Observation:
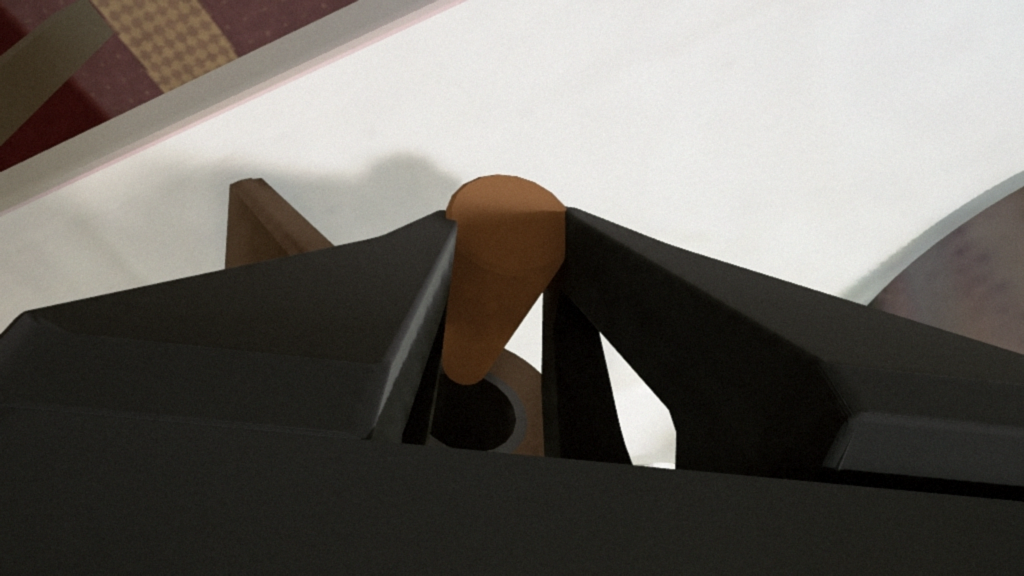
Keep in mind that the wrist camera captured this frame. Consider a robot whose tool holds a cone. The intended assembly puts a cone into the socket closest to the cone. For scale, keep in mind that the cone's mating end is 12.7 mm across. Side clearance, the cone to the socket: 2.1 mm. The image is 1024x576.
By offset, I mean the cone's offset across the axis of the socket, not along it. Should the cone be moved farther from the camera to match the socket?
No

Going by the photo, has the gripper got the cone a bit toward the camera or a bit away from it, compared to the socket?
A bit away from the camera, 7.9 mm.
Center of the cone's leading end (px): (464,368)
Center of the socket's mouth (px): (466,410)
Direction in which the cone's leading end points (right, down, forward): [-0.21, 0.57, 0.80]
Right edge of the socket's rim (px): (515,427)

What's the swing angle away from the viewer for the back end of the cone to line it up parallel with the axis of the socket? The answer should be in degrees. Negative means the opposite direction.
+16

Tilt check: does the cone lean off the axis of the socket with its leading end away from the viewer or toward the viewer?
Away
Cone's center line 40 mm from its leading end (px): (512,219)
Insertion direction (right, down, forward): [-0.27, 0.75, 0.60]
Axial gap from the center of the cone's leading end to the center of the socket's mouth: 1.3 mm

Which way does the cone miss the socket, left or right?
left
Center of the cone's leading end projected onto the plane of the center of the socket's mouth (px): (462,373)
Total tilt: 16°
